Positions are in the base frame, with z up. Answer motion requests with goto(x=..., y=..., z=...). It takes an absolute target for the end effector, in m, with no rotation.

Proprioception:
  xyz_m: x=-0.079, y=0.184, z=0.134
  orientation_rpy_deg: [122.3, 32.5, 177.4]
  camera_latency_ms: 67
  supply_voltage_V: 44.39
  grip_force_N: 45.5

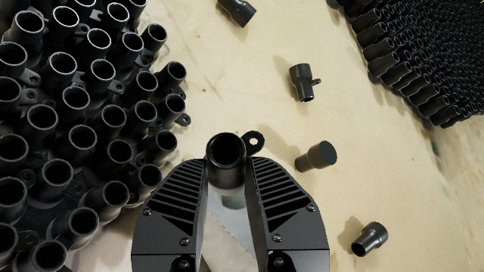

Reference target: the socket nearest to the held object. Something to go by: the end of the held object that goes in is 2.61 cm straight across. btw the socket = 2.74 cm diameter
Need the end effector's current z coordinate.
0.134 m
